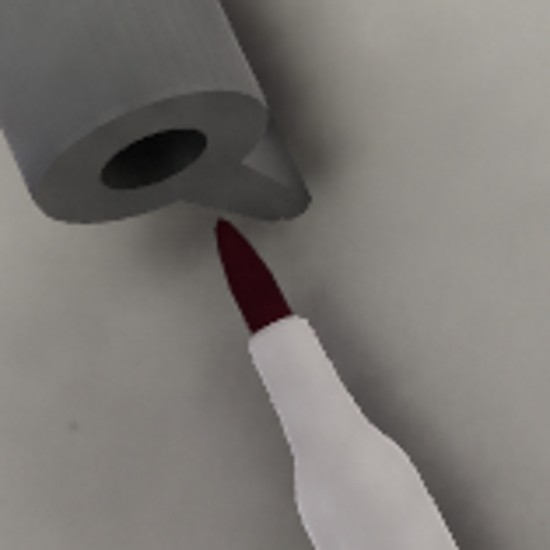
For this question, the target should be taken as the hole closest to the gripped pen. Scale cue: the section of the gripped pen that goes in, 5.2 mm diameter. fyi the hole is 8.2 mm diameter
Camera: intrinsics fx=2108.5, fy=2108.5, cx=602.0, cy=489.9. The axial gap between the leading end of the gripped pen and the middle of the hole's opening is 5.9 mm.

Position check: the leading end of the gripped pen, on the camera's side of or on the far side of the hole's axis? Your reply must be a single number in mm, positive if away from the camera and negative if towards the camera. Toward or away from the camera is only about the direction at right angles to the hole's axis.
0.5
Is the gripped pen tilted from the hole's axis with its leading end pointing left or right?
left
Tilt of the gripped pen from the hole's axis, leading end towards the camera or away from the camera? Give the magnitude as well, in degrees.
towards, 4 deg
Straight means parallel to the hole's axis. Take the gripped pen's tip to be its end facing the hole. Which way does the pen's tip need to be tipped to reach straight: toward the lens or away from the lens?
Away from the lens, by 4°.
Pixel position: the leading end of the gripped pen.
[219, 219]
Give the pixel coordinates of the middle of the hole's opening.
[154, 159]
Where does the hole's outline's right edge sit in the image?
[206, 136]
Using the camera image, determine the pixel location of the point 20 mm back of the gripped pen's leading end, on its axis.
[343, 464]
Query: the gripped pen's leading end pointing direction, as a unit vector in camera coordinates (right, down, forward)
[-0.46, -0.88, 0.11]
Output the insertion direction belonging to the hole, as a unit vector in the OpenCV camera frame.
[-0.43, -0.88, 0.18]
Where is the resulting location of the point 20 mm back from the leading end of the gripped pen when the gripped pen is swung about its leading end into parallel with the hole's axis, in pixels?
[332, 465]
